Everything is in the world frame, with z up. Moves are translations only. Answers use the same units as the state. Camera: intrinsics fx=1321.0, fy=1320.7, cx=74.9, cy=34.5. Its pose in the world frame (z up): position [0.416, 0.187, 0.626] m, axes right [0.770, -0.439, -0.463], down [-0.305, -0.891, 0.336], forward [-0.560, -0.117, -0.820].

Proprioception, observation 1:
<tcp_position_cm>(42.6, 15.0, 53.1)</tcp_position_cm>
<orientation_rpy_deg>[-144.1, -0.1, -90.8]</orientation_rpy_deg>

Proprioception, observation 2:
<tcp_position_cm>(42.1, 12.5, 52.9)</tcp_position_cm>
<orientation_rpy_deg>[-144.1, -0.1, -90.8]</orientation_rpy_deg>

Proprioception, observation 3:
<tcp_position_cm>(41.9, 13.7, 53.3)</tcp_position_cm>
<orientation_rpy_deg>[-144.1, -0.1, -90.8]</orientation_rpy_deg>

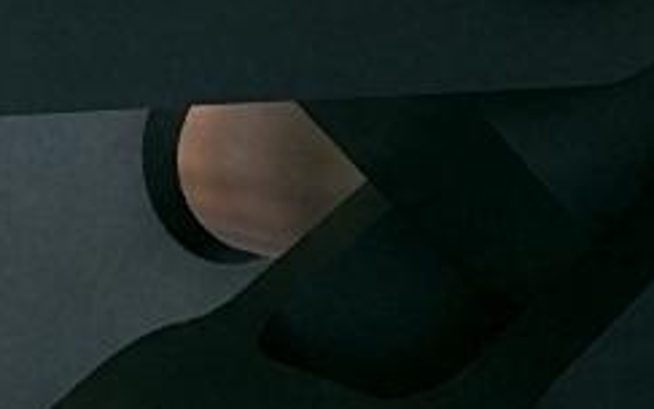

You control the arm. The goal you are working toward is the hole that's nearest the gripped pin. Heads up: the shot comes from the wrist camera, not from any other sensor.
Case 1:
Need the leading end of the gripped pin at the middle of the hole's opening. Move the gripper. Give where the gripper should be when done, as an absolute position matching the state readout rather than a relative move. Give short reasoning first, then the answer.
Now at (41.9, 13.7, 53.3)
Move by (-0.5, 0.1, -0.1)
x: 41.9 - 0.5 = 41.4
y: 13.7 + 0.1 = 13.8
z: 53.3 - 0.1 = 53.2
Answer: (41.4, 13.8, 53.2)
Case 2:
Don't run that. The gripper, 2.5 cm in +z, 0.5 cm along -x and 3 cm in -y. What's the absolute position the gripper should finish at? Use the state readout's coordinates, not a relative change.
(41.4, 10.7, 55.8)
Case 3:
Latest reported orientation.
[-144.1, -0.1, -90.8]
